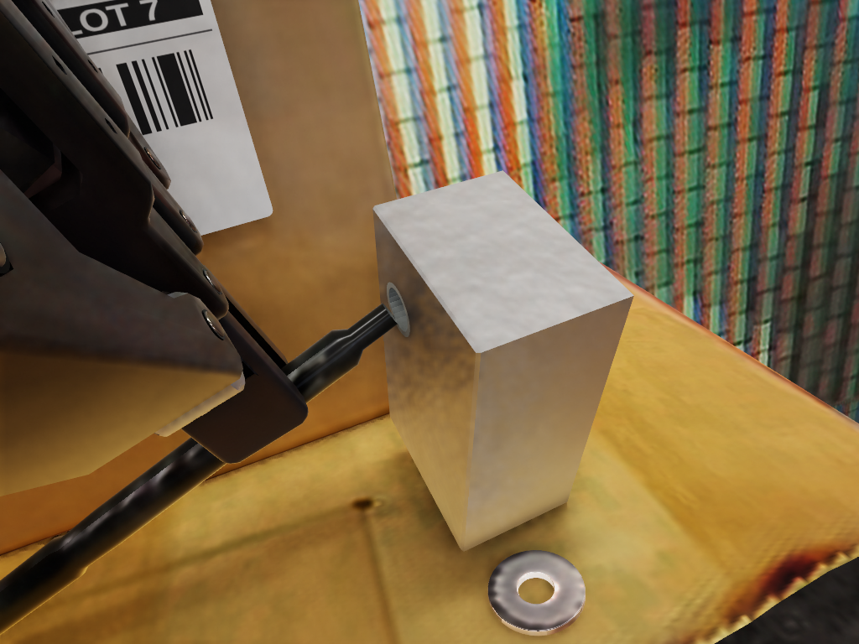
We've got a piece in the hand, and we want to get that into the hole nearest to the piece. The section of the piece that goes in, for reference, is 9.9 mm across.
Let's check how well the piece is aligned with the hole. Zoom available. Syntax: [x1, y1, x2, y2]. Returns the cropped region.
[260, 220, 440, 400]
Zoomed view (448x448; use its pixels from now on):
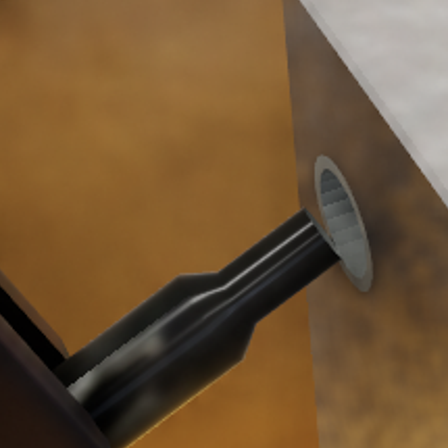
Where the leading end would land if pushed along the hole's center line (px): (342, 226)
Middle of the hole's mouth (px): (342, 223)
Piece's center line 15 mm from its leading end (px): (194, 329)
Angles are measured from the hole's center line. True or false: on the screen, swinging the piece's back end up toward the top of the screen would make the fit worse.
False
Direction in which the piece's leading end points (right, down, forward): [0.80, -0.60, -0.04]
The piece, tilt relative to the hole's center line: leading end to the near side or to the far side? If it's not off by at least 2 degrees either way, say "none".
Near side
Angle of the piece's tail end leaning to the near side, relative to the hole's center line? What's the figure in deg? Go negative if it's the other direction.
-19
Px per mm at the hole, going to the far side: 2.8
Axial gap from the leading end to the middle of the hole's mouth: 2 mm
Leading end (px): (323, 232)
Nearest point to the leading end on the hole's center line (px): (322, 230)
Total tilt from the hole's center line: 26 degrees
